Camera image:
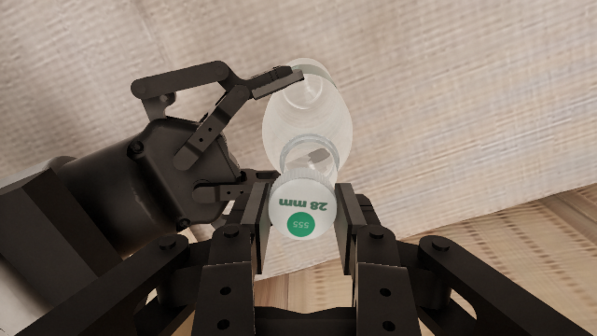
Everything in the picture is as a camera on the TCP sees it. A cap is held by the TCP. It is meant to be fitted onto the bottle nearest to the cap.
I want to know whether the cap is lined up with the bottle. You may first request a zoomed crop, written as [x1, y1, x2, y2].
[230, 110, 350, 230]
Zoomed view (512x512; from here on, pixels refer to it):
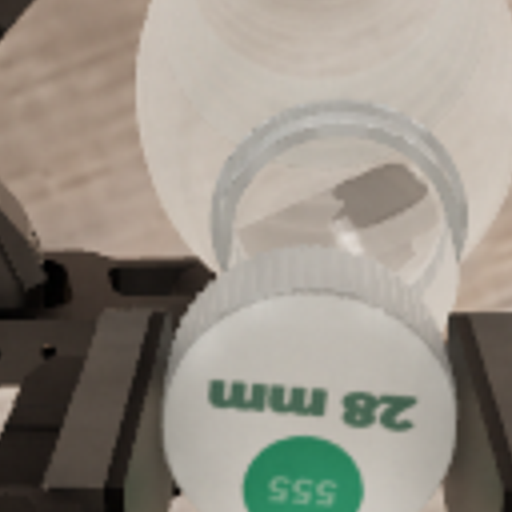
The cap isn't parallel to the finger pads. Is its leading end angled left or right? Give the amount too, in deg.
Left, 0.3 deg
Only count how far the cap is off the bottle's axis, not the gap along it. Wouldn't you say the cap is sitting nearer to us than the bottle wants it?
No
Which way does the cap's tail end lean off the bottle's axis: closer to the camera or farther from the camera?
Closer
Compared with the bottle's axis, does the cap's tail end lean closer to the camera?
Yes
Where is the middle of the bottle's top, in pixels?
[343, 283]
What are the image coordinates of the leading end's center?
[308, 376]
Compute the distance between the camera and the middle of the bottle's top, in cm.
14.8 cm
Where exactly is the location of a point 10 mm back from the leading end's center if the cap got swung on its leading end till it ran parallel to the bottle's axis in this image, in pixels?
[309, 426]
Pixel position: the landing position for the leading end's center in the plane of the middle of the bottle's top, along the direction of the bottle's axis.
[307, 343]
